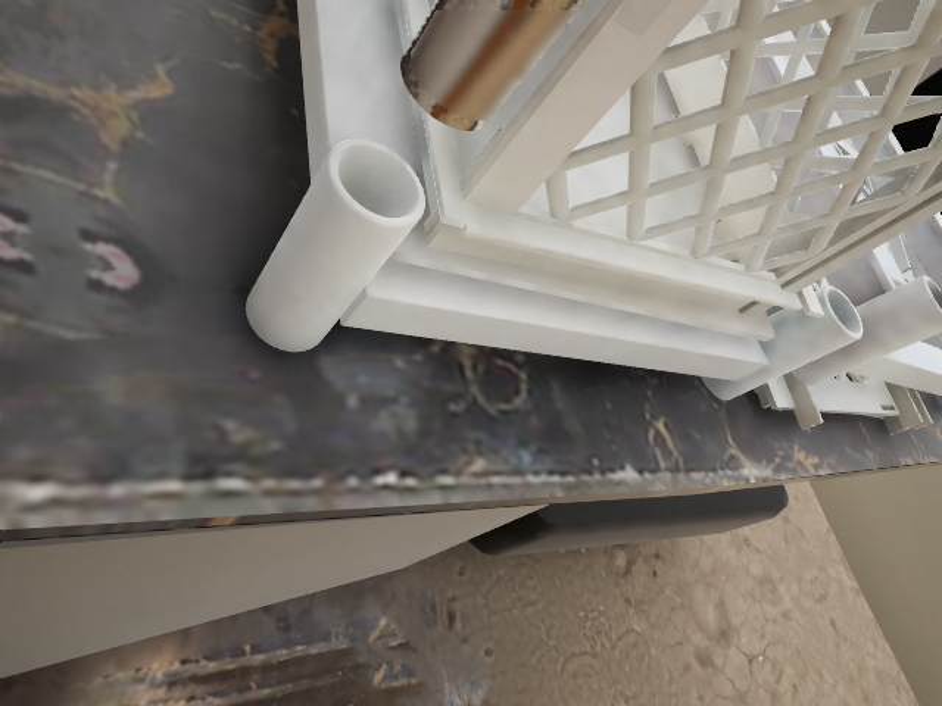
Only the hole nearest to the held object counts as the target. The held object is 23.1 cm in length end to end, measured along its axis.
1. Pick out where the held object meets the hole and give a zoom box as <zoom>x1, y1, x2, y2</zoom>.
<zoom>230, 0, 630, 400</zoom>
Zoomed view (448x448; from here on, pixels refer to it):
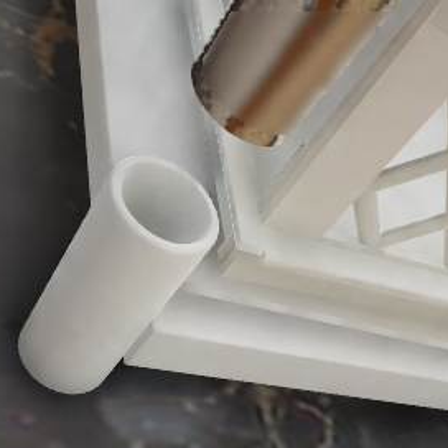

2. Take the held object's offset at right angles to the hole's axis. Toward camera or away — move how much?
6 mm away from the camera.

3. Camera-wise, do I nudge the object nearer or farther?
farther

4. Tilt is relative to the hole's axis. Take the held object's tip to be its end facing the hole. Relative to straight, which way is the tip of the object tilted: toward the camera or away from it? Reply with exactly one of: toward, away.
away

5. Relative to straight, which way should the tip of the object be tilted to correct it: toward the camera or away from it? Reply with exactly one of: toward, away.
toward

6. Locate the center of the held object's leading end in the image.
(243, 98)

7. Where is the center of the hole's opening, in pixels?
(167, 202)

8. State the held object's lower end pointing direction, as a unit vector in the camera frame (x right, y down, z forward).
[-0.53, 0.39, 0.75]

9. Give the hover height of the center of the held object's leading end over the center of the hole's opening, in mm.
28 mm

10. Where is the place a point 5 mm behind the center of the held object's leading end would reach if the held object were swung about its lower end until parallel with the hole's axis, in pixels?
(262, 70)

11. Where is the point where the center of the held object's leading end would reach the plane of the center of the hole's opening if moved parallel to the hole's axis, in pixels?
(155, 225)
